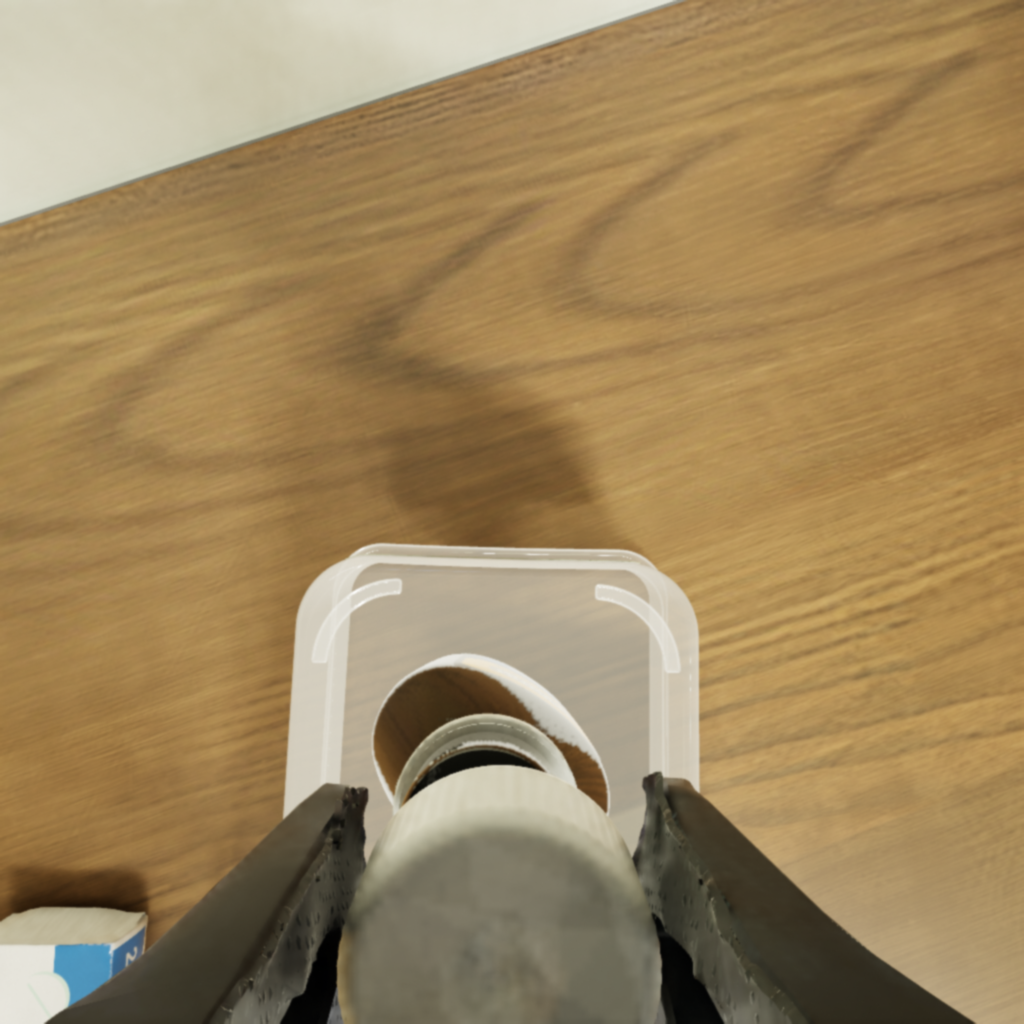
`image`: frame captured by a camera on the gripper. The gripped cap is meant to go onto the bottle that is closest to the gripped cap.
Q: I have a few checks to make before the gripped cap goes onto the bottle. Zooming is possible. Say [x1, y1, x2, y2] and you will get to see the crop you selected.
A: [270, 604, 690, 1024]
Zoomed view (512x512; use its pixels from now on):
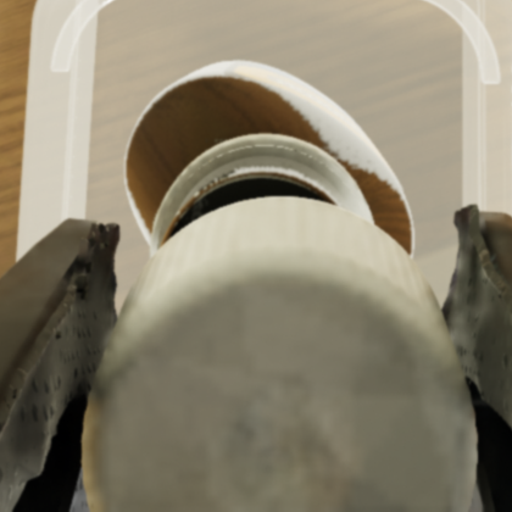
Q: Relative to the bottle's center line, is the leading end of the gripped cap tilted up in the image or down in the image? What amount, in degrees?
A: 4° up
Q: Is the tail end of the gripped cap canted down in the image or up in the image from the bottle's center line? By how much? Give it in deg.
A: 4° down
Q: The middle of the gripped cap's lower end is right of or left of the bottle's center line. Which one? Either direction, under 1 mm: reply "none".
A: right
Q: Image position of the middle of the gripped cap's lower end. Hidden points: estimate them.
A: (281, 368)
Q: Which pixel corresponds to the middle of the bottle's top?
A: (260, 283)
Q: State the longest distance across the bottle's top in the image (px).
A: 225
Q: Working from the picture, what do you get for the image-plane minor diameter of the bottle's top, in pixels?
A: 214
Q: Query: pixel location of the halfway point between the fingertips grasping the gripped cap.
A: (279, 268)
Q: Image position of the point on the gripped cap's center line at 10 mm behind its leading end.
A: (280, 422)
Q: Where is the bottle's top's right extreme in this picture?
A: (369, 283)
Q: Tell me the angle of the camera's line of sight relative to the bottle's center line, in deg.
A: 15
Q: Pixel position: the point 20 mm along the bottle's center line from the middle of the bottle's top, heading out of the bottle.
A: (254, 340)
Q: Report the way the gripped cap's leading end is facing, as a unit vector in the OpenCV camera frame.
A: [-0.01, 0.05, 1.00]
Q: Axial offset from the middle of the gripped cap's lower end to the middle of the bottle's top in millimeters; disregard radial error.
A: Unclear when looking along the axis: about 16 to 30 mm. A side view would settle it.
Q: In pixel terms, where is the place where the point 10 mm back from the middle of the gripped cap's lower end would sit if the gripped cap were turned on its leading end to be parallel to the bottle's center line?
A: (279, 413)
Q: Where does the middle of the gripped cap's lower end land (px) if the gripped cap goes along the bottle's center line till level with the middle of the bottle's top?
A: (283, 284)
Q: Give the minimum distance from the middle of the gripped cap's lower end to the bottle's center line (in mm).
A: 3
